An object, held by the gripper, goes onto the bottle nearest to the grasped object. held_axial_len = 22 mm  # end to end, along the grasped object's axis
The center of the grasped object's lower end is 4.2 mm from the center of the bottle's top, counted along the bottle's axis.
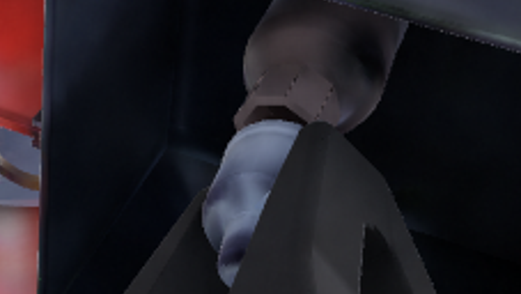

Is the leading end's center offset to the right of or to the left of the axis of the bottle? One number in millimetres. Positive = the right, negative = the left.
3.5
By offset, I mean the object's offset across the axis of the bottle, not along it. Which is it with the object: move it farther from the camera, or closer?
Move it closer to the camera, 1.7 mm.
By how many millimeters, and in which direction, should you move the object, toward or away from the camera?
1.7 mm toward the camera
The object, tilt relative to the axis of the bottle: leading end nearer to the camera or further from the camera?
further
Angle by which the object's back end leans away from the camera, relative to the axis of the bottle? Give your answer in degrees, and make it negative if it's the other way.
-5
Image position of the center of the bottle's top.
(277, 134)
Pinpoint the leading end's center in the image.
(286, 173)
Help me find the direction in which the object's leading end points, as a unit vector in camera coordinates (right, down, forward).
[0.35, -0.41, 0.84]
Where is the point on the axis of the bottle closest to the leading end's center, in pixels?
(267, 151)
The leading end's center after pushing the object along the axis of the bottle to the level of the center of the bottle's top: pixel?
(296, 155)
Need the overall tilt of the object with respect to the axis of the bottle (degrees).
5°
